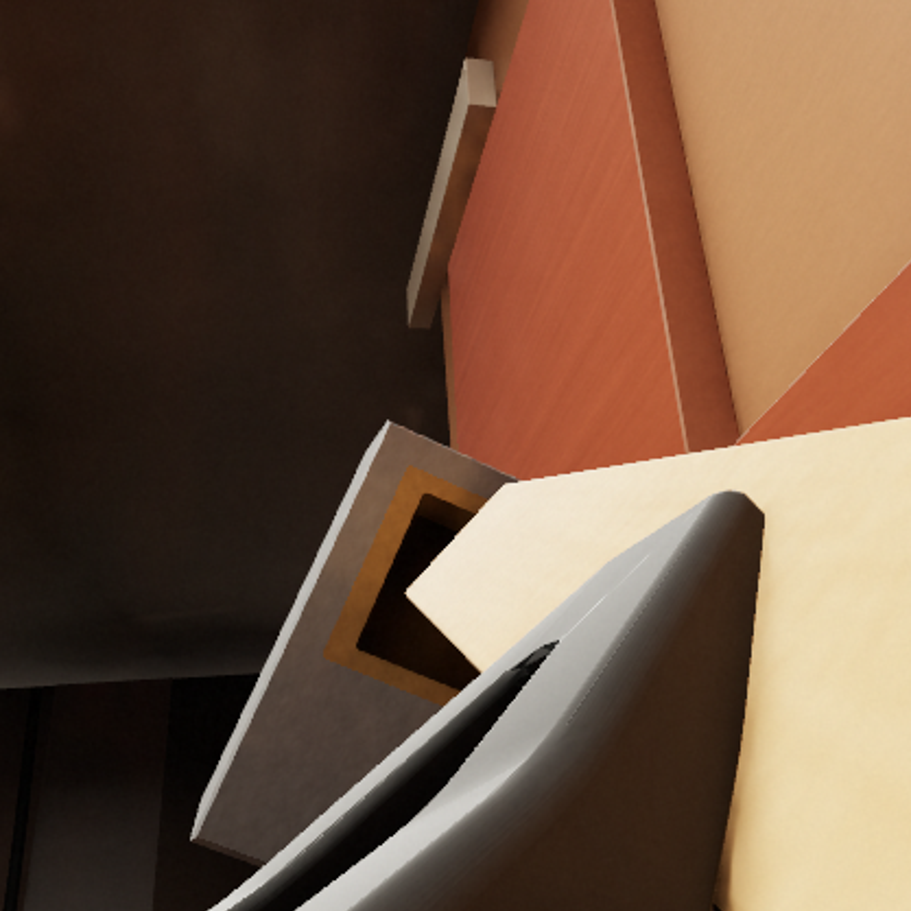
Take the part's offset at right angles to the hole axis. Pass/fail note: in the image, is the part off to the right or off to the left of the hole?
Off to the right
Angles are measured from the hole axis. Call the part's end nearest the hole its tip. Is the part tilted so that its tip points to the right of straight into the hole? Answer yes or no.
yes
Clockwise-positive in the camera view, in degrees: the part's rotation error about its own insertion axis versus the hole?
20°
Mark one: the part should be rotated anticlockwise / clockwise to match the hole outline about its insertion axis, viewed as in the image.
anticlockwise
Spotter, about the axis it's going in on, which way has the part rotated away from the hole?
Clockwise
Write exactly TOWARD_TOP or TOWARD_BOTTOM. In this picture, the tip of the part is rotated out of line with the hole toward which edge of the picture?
TOWARD_TOP
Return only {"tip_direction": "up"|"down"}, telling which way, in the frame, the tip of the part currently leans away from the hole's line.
{"tip_direction": "up"}
